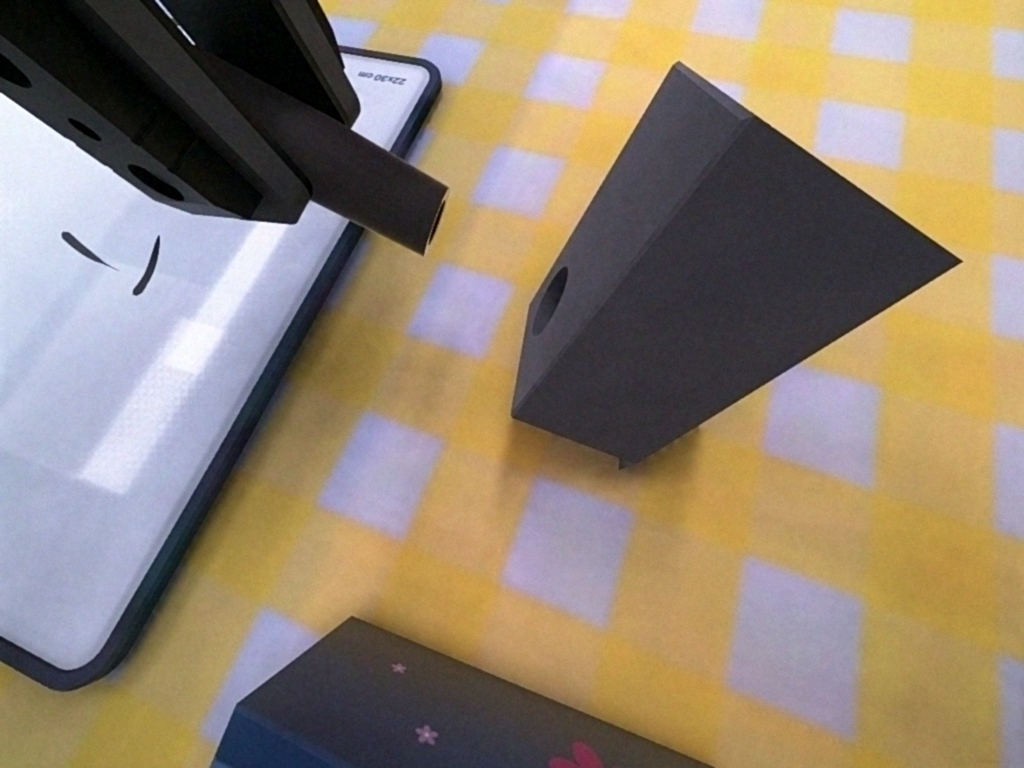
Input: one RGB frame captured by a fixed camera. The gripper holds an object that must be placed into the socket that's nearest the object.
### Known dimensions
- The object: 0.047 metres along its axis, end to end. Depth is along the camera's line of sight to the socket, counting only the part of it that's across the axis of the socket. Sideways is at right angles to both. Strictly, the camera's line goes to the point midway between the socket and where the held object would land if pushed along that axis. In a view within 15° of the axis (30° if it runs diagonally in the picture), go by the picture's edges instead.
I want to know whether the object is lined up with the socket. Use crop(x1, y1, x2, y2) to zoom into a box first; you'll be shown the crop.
crop(220, 0, 640, 420)
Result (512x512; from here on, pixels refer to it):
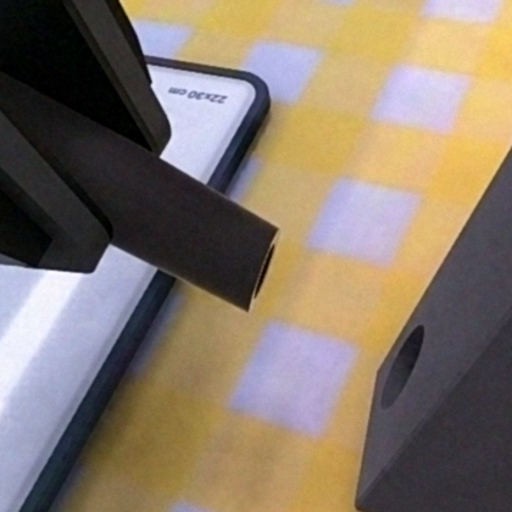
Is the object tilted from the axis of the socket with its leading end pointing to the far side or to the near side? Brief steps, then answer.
If it were straight, the object would be seen about 97° from end-on
It's seen about 92° from end-on
Its rear end leans 97 - 92 = 5° to the near side, so its leading end points to the far side
=> far side
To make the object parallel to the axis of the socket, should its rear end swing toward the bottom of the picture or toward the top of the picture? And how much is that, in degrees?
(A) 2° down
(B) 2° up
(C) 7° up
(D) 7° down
A
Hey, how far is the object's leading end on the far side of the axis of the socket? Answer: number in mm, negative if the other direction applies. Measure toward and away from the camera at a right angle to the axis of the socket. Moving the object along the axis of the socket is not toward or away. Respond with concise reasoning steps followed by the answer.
Leading end at [266, 272], socket at [401, 367]
Gap along the axis ≈ 27.9 mm
Pushed straight in, it lands at [407, 340]
Its miss has a component of 6.2 px to the far side
Scale that way ≈ 1.18 px/mm
Offset = 6.2 / 1.18 = 5.3 mm
=> 5.3
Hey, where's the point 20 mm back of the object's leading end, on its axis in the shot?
[148, 209]
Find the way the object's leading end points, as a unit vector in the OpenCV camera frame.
[0.88, 0.36, 0.31]
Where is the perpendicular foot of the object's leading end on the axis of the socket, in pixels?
[253, 298]
